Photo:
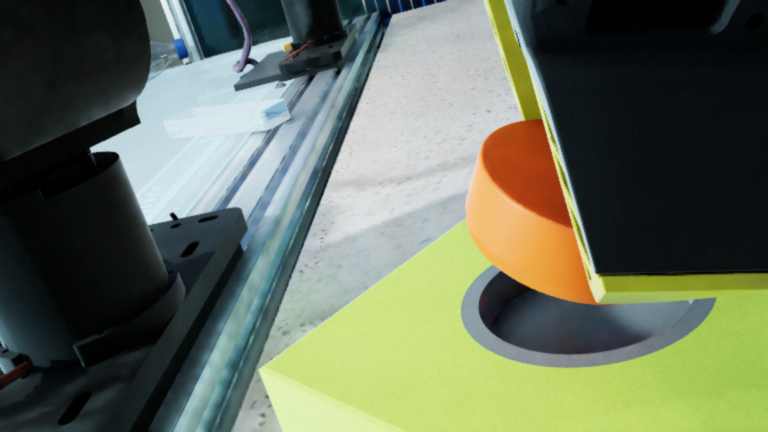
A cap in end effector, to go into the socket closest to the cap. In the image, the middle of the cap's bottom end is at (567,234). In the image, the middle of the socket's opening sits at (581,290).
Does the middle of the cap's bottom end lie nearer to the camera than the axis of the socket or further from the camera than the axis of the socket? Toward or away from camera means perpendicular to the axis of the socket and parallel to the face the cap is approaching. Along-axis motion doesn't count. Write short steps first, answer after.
Leading end at (567,234), socket at (581,290)
Gap along the axis ≈ 15.6 mm
Pushed straight in, it lands at (577,289)
Its miss has a component of 2.2 px further from the camera
Scale that way ≈ 2.1 px/mm
Offset = 2.2 / 2.1 = 1.0 mm
Answer: further
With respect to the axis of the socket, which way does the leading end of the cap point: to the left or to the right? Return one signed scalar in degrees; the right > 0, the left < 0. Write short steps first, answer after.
Leading end at (567,234)
10 mm back along its center line: (579,200)
If it were straight, that would be at (561,197)
The difference has a component of 17.2 px to the right
At about 4.4 px/mm, that's 17.2 / 4.4 = 3.9 mm
Its top leans asin(3.9 / 10) = 23° that way, so its leading end points to the left
Answer: -23
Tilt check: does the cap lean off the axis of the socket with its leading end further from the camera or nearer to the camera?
further
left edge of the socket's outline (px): (478,304)
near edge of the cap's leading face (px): (571,301)
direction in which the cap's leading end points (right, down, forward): [-0.12, 0.81, 0.58]
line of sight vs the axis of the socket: 59 degrees
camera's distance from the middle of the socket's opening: 18.1 cm
